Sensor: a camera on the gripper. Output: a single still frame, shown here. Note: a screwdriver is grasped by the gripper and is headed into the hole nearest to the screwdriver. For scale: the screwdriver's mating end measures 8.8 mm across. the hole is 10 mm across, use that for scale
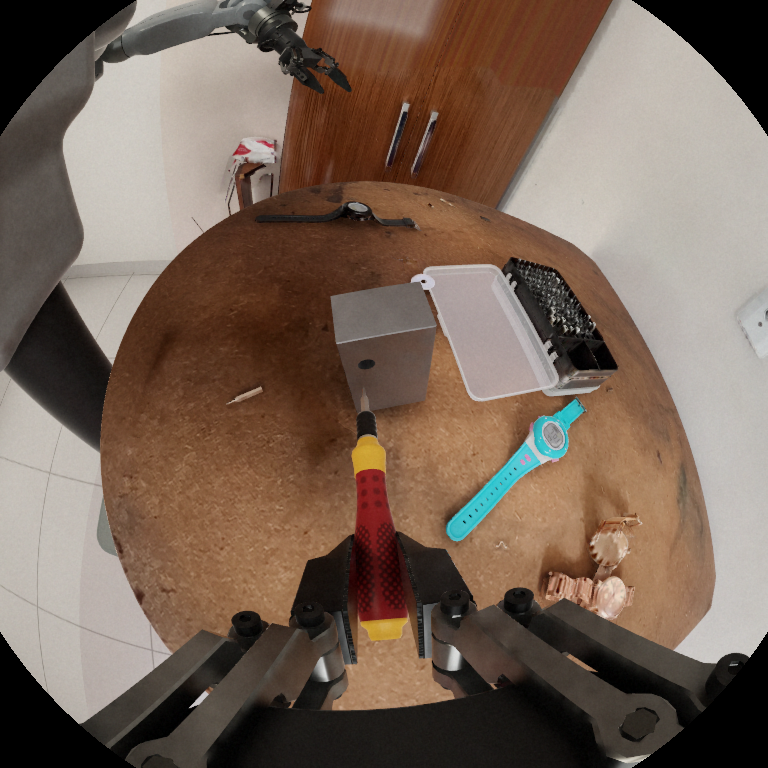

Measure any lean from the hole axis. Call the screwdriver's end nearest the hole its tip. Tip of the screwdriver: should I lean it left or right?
Left.

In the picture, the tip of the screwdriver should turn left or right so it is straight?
left

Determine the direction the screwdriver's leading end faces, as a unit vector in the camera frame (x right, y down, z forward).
[-0.10, -0.70, 0.70]

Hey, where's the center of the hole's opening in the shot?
(366, 364)

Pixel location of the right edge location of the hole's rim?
(375, 362)

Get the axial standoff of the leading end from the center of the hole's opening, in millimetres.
12.3 mm

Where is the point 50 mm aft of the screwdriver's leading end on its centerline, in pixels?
(369, 467)

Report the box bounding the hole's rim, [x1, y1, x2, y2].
[357, 359, 375, 369]

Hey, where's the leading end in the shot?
(363, 387)

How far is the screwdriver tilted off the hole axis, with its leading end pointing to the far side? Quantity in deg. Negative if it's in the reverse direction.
+16.0

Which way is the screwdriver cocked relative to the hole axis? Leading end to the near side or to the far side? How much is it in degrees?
Far side, 16.0°
